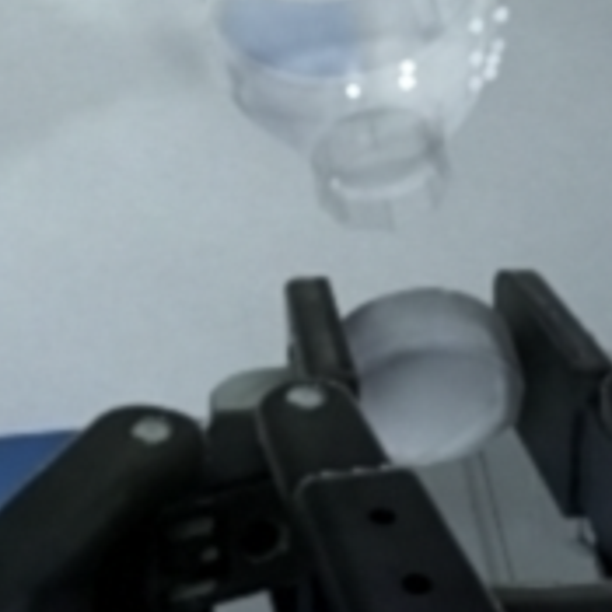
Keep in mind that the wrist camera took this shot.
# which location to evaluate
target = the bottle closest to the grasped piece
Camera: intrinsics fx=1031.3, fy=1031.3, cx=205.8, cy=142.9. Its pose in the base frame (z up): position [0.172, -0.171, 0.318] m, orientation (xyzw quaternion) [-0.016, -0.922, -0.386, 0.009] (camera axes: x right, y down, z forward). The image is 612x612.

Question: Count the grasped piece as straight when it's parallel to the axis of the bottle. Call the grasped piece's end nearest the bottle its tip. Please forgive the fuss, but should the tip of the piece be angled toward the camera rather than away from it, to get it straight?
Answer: Yes
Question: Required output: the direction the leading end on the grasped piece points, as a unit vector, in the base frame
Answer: [-0.01, 0.11, -0.99]
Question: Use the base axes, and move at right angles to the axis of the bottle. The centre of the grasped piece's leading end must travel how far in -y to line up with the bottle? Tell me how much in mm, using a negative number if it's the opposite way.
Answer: +3
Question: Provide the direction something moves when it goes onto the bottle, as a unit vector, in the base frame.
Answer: [0.00, 0.00, -1.00]
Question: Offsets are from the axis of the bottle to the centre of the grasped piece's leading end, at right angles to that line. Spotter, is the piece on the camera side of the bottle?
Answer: No
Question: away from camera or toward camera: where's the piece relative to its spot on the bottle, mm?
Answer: away from camera, 3 mm
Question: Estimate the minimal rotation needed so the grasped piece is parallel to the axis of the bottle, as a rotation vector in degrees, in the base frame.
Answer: [-6, 0, 0]
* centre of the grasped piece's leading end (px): [414, 348]
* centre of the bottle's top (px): [384, 191]
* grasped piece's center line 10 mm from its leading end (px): [426, 399]
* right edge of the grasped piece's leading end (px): [508, 331]
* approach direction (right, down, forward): [-0.03, -0.71, 0.70]
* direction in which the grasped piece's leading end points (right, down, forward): [-0.02, -0.63, 0.78]
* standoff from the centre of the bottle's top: 31 mm
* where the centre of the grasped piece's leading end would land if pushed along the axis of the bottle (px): [385, 200]
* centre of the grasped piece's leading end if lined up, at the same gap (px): [414, 338]
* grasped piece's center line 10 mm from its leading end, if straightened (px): [426, 403]
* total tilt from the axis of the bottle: 6 degrees
